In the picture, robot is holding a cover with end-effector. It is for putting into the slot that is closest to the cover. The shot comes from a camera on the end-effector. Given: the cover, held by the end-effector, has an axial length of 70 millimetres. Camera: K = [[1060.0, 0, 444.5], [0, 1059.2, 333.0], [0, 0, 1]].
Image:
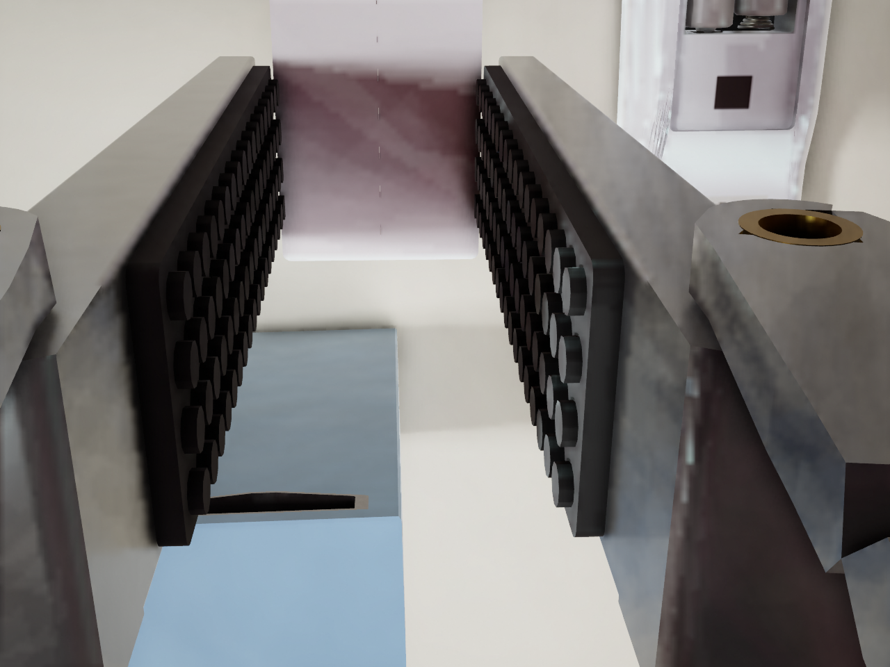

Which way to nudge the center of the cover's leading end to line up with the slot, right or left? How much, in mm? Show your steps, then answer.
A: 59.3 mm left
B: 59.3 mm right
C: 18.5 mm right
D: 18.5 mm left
Leading end at (381, 258), slot at (261, 502)
Gap along the axis ≈ 39.2 mm
Pushed straight in, it lands at (390, 525)
Its miss has a component of 127.9 px right
Scale that way ≈ 6.9 px/mm
Offset = 127.9 / 6.9 = 18.5 mm
=> D
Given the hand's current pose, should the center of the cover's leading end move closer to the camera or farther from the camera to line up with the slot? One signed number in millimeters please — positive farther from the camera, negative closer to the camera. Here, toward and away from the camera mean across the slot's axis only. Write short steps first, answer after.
Leading end at (381, 258), slot at (261, 502)
Gap along the axis ≈ 39.2 mm
Pushed straight in, it lands at (390, 525)
Its miss has a component of 33.3 px closer to the camera
Scale that way ≈ 3.2 px/mm
Offset = 33.3 / 3.2 = 10.4 mm
=> 10.4
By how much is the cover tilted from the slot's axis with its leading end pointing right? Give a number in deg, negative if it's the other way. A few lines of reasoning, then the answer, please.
Leading end at (381, 258)
30 mm back along its center line: (377, 19)
If it were straight, that would be at (372, 19)
The difference has a component of 4.1 px right
At about 8.2 px/mm, that's 4.1 / 8.2 = 0.5 mm
Its rear end leans asin(0.5 / 30) = 1° that way, so its leading end points left
=> -1
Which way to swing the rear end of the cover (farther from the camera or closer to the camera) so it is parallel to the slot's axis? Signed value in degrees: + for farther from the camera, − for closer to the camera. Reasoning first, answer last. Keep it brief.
Leading end at (381, 258)
30 mm back along its center line: (377, 19)
If it were straight, that would be at (372, 19)
The difference has a component of 0.3 px closer to the camera
At about 0.63 px/mm, that's 0.3 / 0.63 = 0.5 mm
Its rear end leans asin(0.5 / 30) = 1° that way, so its leading end points farther from the camera
=> 1
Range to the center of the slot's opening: 16.3 cm
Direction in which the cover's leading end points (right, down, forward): [0.00, 0.95, 0.33]
